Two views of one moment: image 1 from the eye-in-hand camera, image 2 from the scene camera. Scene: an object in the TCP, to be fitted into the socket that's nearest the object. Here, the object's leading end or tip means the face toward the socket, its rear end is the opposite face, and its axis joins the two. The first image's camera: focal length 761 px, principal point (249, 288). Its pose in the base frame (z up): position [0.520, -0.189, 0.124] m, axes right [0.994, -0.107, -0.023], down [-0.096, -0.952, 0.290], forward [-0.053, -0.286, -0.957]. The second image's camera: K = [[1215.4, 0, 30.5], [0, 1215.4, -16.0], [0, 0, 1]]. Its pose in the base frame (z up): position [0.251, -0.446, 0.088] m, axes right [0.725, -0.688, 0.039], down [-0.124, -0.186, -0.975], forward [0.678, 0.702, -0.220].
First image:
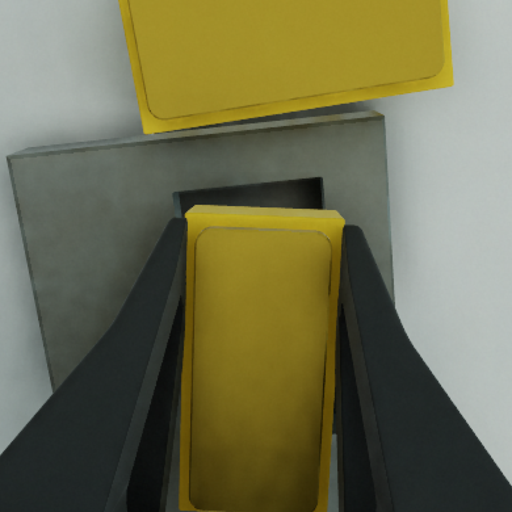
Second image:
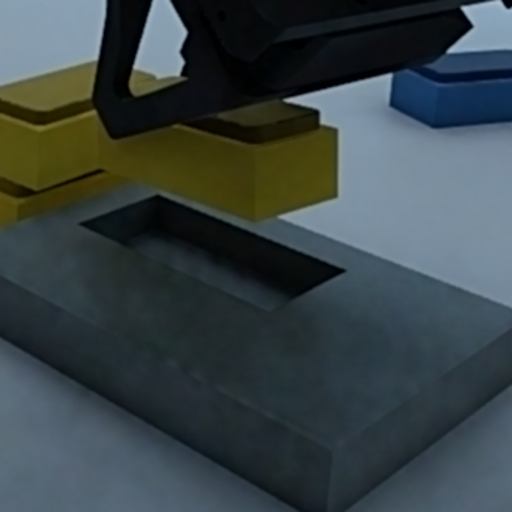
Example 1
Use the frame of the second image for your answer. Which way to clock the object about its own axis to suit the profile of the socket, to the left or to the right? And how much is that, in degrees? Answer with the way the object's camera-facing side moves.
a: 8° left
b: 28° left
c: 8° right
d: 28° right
c
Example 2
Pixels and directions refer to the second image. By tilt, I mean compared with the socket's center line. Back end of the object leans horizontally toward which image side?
Left
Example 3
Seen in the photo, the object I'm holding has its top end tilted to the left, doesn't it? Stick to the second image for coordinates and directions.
Yes
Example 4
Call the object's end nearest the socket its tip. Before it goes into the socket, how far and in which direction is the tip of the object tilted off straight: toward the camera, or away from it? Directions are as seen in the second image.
4° toward the camera
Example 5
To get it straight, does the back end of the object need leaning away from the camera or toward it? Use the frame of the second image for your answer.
Toward the camera
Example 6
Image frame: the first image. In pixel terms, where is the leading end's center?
(259, 346)
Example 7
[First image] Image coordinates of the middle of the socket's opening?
(261, 318)
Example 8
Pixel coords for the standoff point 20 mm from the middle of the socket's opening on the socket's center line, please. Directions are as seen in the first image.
(260, 346)
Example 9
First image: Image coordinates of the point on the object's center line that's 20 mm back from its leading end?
(258, 372)
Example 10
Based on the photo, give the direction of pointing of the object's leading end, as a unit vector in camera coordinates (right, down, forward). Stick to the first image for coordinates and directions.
[0.03, -0.19, 0.98]
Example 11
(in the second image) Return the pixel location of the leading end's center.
(212, 182)
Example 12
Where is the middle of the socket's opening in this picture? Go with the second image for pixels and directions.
(207, 246)
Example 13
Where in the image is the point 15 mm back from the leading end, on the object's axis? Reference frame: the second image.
(211, 130)
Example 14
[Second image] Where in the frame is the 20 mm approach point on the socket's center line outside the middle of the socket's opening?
(212, 180)
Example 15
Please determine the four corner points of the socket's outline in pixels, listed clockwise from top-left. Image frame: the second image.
(76, 223), (157, 193), (348, 270), (269, 311)
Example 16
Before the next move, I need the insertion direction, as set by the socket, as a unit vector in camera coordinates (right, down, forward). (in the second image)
[-0.04, 0.97, 0.22]
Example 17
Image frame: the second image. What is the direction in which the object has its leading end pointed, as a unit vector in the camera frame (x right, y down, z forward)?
[0.03, 0.99, 0.14]
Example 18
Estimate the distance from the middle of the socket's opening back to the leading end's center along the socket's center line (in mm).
20 mm
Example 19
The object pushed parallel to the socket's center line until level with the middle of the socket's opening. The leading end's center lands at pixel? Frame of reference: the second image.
(207, 246)
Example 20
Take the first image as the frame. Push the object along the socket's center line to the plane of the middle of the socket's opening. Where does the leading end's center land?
(260, 318)
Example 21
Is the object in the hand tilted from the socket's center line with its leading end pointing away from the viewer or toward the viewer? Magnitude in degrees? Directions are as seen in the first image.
away, 6°
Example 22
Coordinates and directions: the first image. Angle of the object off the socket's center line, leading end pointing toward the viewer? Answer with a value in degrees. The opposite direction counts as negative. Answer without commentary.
-6
